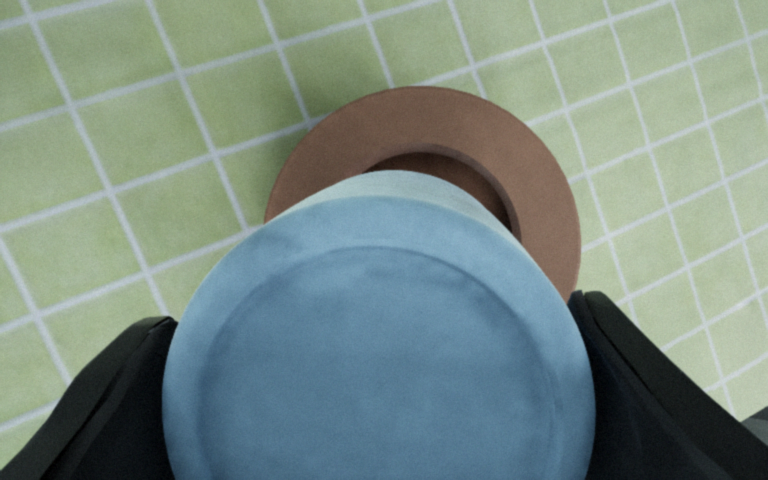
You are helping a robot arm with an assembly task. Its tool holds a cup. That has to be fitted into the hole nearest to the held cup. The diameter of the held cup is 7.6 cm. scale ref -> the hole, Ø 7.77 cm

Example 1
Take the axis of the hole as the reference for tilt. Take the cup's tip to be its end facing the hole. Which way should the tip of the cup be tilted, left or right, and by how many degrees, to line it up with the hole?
Right, 4.9 degrees
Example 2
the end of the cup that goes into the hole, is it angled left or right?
left
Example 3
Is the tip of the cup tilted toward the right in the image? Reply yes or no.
no
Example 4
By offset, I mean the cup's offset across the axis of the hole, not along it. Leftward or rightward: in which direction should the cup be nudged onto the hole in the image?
Rightward
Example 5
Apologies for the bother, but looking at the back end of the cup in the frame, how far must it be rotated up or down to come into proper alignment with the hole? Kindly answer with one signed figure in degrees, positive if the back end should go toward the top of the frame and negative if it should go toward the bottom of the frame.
+1.8°
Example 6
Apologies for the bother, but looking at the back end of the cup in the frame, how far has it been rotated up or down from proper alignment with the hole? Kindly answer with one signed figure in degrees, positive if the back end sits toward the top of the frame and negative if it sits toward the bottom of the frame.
-1.8°
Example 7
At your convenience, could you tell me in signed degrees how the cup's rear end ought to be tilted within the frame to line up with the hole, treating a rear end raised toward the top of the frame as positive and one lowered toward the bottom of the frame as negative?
+1.8°
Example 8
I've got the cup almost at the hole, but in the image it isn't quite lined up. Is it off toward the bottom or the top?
bottom
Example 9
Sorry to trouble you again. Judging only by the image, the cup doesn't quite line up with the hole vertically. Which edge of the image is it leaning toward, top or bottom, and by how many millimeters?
Bottom, 13.3 mm
